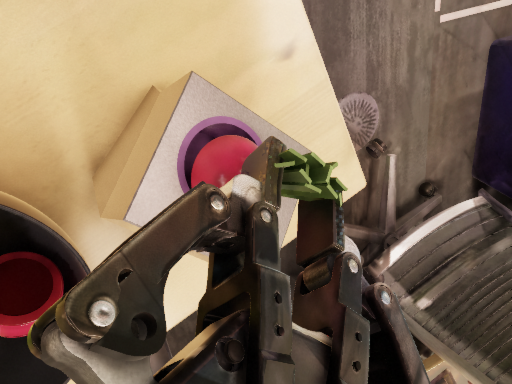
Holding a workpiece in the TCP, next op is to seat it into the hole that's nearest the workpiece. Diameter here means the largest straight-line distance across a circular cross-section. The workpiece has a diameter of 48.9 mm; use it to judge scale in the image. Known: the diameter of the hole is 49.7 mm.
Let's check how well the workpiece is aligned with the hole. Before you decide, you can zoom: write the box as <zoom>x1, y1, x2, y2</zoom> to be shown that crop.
<zoom>100, 80, 380, 360</zoom>
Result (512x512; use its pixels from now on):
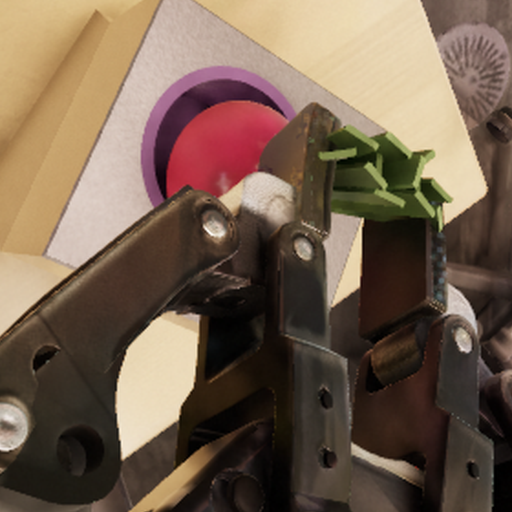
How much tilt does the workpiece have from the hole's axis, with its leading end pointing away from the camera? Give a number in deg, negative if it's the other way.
2.2
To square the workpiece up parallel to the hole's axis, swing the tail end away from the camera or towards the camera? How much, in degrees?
2.2 degrees away
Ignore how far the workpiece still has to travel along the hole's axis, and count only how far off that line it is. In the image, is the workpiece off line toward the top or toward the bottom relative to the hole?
Toward the bottom
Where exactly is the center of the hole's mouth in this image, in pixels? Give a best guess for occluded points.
(231, 161)
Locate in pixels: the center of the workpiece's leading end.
(242, 183)
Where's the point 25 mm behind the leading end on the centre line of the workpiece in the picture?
(286, 180)
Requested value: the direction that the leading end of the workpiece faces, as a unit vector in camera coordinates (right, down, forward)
[-0.51, 0.01, 0.86]
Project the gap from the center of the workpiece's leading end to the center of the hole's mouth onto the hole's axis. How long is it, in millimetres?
5 mm
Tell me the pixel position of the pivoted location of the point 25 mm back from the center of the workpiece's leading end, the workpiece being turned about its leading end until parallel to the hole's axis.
(289, 178)
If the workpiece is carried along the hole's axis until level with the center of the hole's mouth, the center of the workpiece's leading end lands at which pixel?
(234, 184)
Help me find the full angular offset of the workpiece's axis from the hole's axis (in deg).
2.3
